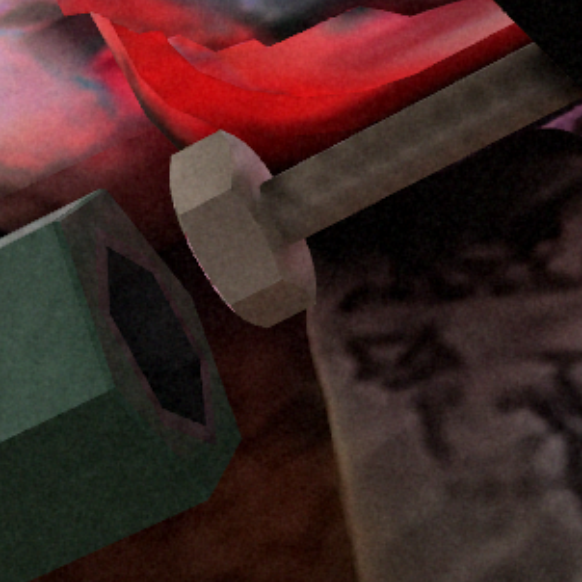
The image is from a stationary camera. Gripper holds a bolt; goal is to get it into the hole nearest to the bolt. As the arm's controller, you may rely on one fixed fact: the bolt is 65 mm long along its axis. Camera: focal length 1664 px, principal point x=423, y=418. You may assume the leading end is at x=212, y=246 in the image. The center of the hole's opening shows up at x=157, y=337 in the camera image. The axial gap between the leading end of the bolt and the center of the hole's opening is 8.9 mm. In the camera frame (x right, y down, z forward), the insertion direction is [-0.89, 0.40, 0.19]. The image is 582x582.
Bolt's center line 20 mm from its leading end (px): x=416, y=142
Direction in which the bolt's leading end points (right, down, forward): [-0.89, 0.43, 0.18]
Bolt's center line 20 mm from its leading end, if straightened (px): x=418, y=146
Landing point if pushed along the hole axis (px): x=124, y=289
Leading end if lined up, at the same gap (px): x=244, y=296
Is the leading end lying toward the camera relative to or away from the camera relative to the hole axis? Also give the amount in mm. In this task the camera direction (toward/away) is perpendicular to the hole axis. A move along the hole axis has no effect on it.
2.2 mm toward
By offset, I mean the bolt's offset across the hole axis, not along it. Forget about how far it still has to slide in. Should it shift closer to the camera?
No
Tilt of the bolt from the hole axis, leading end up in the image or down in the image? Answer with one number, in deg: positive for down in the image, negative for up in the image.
1
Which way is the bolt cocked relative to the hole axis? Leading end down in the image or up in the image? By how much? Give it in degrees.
1 degree down
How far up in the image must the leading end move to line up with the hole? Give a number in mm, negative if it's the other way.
-5.0
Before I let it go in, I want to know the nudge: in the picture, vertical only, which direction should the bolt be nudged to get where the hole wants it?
Down
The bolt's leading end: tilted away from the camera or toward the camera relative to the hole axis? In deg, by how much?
1 degree toward
